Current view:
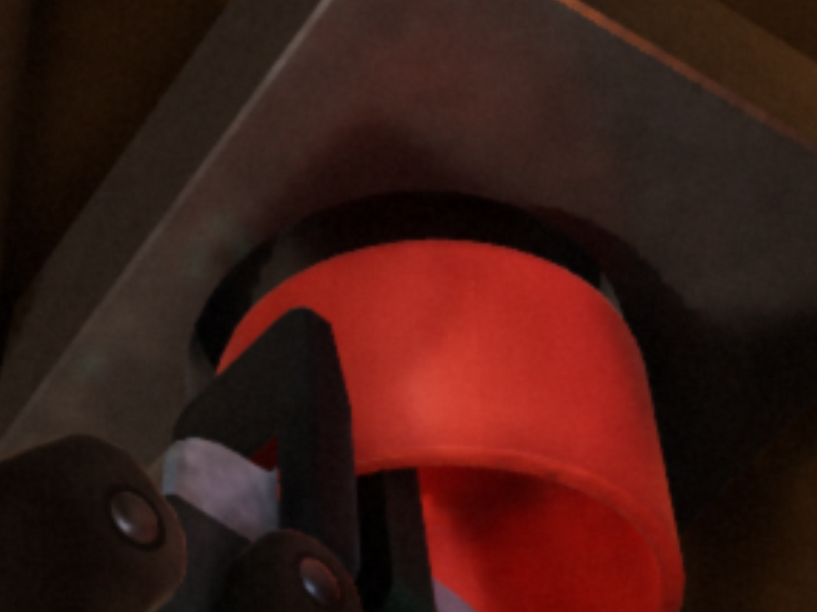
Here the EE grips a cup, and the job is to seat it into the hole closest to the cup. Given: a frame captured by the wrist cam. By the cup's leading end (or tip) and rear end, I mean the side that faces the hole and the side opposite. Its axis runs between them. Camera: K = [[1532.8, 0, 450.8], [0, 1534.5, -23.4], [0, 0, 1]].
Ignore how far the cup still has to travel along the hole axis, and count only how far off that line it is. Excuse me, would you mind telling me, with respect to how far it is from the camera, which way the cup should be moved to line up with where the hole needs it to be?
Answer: Farther from the camera
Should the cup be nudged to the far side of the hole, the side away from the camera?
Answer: Yes
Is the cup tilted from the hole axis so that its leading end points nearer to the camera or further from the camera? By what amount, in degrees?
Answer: nearer, 8°
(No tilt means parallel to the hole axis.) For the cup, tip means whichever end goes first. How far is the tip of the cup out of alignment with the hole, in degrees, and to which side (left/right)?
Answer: 5 degrees, right
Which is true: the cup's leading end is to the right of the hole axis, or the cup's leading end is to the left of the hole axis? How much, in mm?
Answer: right, 2.6 mm
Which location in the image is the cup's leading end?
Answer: (430, 375)
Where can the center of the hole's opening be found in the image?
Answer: (409, 373)
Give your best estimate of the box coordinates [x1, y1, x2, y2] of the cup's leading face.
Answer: [226, 231, 633, 498]
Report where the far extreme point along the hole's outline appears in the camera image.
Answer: (431, 531)
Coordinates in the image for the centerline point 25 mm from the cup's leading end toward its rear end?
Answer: (435, 558)
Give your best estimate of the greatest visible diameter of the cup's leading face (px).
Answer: 407 px
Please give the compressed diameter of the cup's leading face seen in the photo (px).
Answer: 268 px
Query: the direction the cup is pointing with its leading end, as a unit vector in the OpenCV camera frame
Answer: [-0.03, -0.59, 0.81]
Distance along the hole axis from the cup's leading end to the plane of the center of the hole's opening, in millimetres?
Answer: 9.2 mm
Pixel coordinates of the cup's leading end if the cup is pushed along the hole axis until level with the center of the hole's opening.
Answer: (423, 325)
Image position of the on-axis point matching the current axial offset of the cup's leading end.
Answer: (415, 424)
